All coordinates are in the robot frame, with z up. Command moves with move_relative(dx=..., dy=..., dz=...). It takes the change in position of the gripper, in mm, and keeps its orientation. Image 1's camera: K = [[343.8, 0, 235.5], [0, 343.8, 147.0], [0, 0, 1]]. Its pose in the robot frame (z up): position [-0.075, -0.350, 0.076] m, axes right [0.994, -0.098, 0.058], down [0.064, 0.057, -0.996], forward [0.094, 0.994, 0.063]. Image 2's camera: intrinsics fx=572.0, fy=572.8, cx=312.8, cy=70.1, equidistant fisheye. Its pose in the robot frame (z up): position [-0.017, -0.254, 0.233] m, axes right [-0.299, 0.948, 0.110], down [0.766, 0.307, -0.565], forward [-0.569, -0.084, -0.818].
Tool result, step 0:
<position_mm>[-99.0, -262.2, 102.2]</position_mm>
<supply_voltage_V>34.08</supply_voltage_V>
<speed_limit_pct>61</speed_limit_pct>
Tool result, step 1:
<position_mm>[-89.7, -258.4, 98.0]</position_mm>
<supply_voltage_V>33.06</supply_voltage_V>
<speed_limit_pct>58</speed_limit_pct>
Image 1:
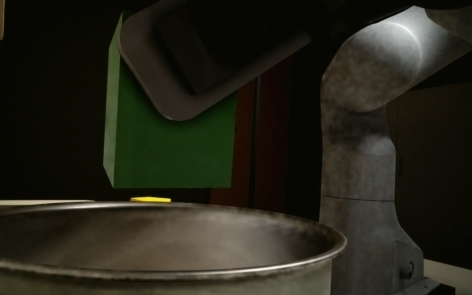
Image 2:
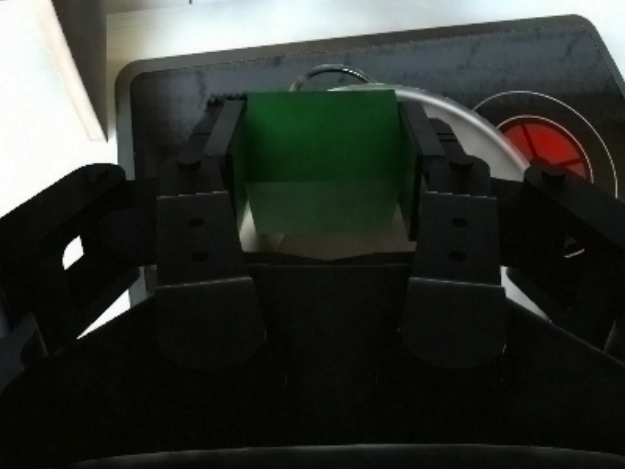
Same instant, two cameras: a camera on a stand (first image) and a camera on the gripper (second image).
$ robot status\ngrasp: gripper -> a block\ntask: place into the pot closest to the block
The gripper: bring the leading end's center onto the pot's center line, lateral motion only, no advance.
move_relative(dx=0.0, dy=28.9, dz=0.0)

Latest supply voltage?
33.06 V

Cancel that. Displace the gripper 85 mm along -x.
move_relative(dx=-85.0, dy=0.0, dz=0.0)
